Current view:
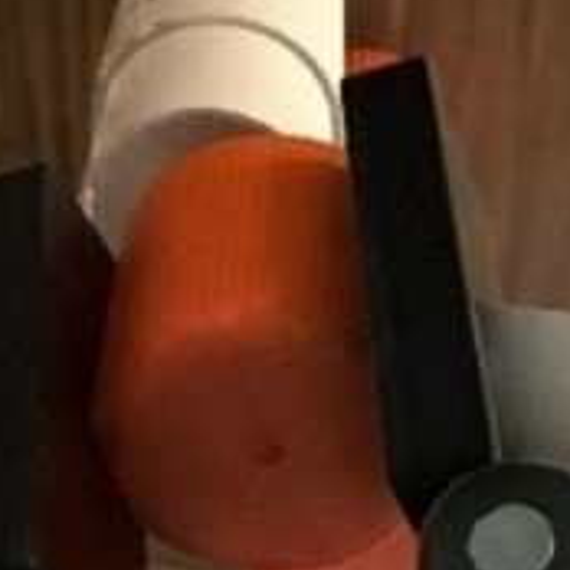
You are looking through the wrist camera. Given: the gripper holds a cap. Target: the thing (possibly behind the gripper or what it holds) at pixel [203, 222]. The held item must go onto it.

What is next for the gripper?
Tilt the cap's back end 4° to the near side, pivoting on its leading end. Shift the cap 7 mm left and 2 mm to the far side. Then push it straight on.
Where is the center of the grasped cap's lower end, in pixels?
[276, 266]
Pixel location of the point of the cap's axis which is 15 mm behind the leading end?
[269, 375]
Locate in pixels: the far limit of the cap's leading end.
[263, 387]
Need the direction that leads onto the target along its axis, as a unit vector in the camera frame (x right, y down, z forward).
[0.07, -0.45, 0.89]
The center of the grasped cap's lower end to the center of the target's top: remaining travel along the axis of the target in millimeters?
10 mm
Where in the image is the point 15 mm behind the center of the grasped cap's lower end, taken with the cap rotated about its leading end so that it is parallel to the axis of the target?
[271, 363]
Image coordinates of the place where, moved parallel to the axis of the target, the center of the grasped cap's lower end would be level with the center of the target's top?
[279, 209]
